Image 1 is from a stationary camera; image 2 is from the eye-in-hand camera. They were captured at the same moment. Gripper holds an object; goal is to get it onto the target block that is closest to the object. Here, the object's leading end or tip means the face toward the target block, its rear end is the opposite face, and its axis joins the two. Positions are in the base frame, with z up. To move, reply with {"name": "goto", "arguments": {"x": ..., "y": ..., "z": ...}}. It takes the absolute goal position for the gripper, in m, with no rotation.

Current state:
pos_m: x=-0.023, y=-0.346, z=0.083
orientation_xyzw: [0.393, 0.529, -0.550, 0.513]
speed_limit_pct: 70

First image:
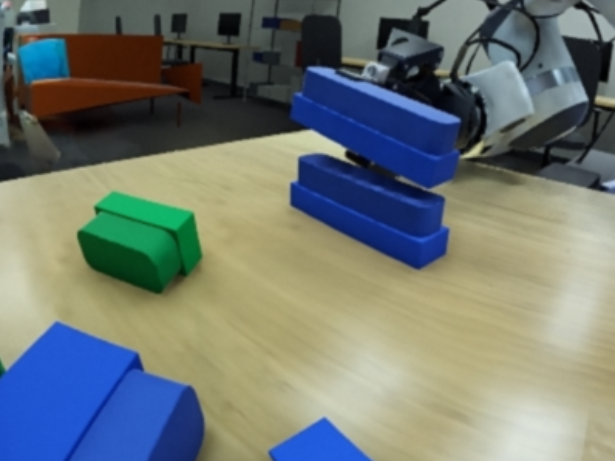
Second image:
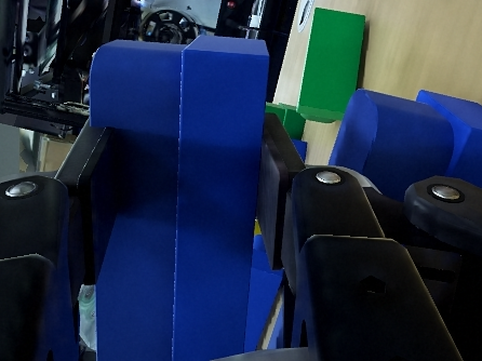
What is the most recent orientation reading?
[0.393, 0.529, -0.550, 0.513]
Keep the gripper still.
{"name": "goto", "arguments": {"x": -0.023, "y": -0.346, "z": 0.083}}
